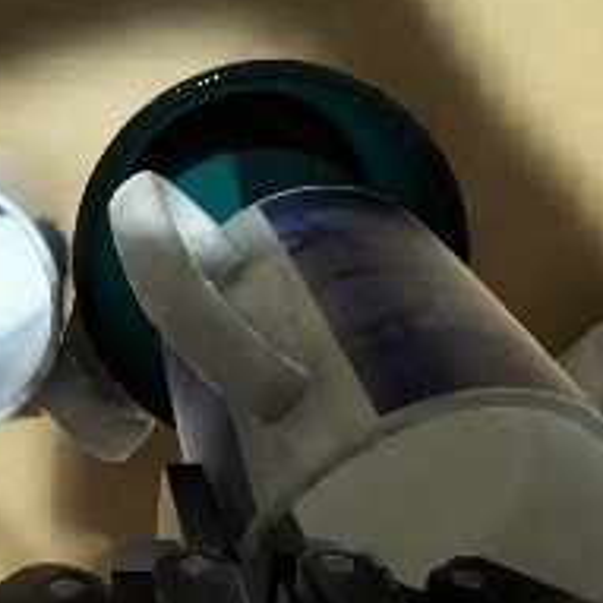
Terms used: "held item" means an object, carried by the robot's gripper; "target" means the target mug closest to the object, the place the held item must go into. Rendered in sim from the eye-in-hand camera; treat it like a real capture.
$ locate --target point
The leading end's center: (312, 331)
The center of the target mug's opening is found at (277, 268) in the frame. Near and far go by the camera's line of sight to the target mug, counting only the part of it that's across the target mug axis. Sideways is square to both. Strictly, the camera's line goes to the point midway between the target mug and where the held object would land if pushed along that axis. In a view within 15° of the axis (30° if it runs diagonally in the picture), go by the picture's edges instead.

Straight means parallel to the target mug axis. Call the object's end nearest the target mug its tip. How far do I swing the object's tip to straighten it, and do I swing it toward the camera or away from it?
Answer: 12.3°, away from the camera
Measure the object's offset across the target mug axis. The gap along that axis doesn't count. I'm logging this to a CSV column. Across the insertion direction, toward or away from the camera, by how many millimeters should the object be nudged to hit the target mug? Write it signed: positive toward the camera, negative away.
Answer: 15.4
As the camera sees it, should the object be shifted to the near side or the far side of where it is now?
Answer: the near side
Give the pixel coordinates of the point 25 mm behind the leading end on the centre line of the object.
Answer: (340, 383)
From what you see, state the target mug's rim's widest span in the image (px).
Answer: 369
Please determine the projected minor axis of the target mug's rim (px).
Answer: 359
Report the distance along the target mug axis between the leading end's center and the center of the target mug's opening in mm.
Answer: Unclear from nearly end-on: about 0 to 19 mm. A look from the side would help.
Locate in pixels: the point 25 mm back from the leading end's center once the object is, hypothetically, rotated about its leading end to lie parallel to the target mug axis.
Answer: (330, 365)
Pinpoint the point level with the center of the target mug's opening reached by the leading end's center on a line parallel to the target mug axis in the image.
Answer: (306, 319)
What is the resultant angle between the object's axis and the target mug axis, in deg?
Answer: 12.3
